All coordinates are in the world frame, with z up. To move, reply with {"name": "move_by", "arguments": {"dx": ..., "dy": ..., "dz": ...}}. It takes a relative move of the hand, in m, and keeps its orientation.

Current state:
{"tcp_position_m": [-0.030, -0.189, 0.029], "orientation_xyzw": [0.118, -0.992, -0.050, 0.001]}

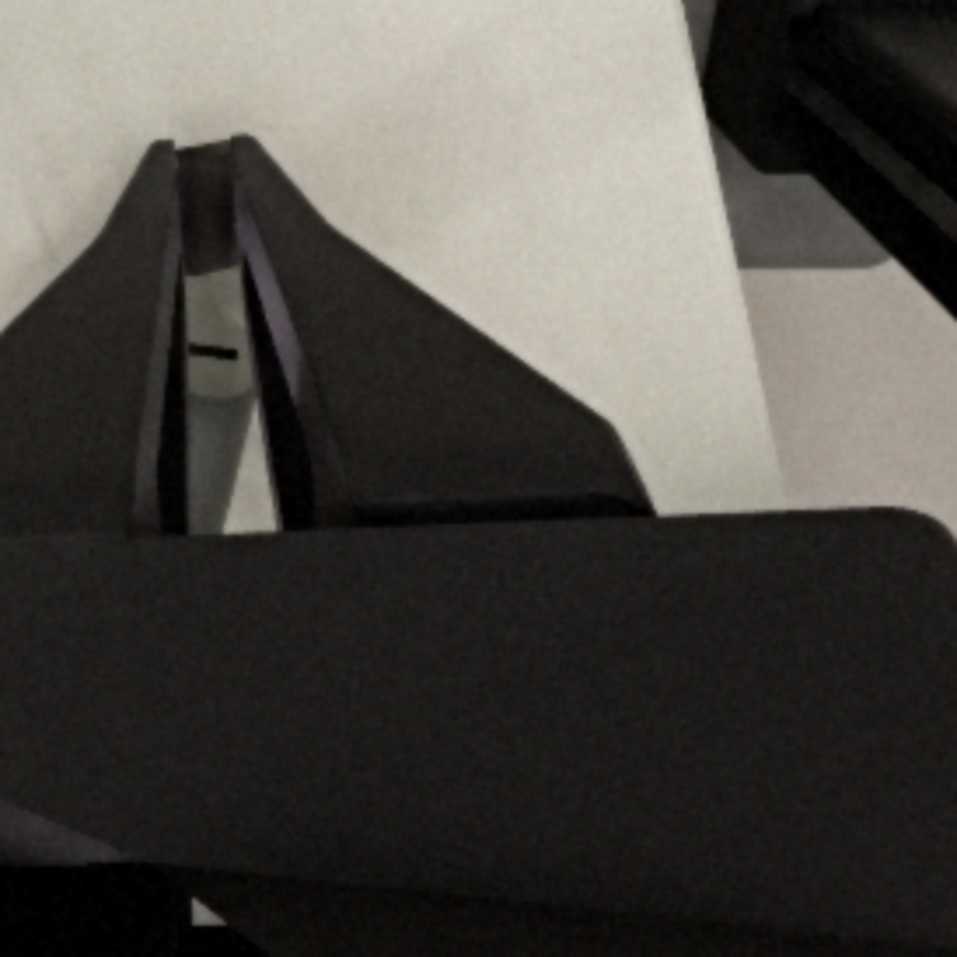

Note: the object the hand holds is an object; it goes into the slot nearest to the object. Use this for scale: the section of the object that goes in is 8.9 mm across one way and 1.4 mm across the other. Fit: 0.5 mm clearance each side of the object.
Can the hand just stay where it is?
{"name": "move_by", "arguments": {"dx": 0.000, "dy": 0.000, "dz": 0.000}}
